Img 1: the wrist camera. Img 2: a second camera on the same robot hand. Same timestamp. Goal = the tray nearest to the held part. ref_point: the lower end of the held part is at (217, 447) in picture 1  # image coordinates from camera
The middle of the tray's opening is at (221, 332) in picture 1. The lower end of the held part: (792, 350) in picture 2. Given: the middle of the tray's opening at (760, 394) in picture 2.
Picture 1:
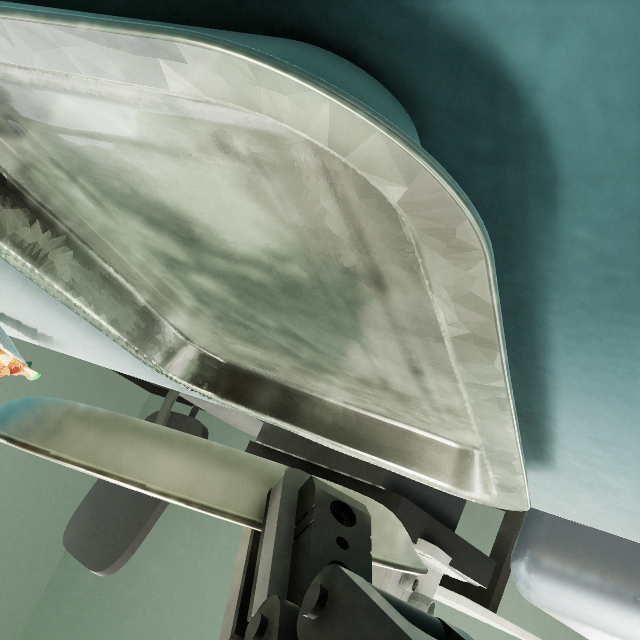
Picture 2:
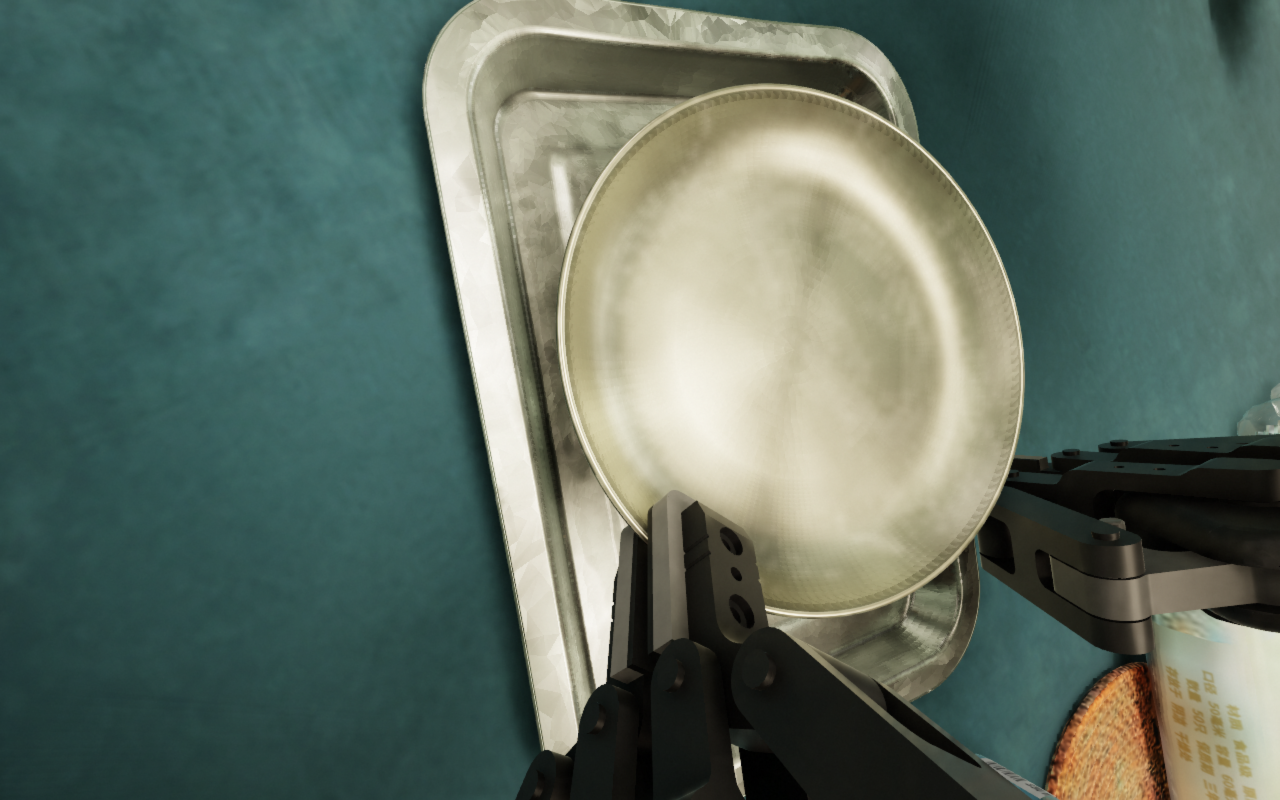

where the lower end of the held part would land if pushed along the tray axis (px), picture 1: (262, 358)
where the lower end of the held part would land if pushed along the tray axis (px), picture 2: (731, 360)
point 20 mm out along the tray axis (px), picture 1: (190, 391)
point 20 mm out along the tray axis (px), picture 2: (800, 392)

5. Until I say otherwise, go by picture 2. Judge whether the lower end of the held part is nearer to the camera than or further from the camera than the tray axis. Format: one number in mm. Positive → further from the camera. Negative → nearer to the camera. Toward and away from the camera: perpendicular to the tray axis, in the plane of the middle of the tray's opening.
-10.3

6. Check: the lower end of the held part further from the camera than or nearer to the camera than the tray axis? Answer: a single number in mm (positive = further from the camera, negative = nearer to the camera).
-10.3
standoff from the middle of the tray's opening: 30.6 mm
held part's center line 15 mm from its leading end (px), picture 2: (824, 339)

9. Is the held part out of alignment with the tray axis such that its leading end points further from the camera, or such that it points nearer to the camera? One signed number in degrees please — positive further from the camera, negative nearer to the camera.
6

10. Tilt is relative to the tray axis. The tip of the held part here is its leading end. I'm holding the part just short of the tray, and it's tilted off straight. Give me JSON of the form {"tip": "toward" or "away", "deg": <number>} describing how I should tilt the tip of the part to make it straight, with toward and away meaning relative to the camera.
{"tip": "toward", "deg": 6}

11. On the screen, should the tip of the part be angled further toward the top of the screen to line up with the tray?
Yes

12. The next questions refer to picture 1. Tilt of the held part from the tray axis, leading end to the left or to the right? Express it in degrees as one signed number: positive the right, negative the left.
-8

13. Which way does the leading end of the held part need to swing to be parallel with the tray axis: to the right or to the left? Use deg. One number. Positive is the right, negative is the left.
8

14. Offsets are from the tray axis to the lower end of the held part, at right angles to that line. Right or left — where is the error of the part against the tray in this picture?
Right
